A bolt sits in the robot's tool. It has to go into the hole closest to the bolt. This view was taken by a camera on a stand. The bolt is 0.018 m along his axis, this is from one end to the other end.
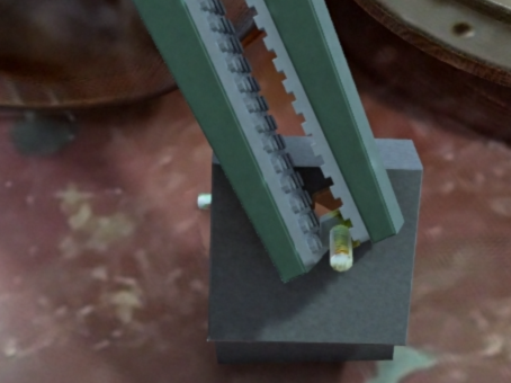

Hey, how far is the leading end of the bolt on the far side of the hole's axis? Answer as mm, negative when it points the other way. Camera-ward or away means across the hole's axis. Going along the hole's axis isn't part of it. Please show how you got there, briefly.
Leading end at [339, 227], hole at [337, 208]
Gap along the axis ≈ 14.1 mm
Pushed straight in, it lands at [334, 201]
Its miss has a component of 7.4 px toward the camera
Scale that way ≈ 4.55 px/mm
Offset = 7.4 / 4.55 = 1.6 mm
Answer: -1.6
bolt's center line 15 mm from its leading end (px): [344, 256]
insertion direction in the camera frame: [-0.02, -0.41, 0.91]
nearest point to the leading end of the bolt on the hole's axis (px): [343, 234]
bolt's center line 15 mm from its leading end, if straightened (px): [345, 258]
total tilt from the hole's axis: 2°
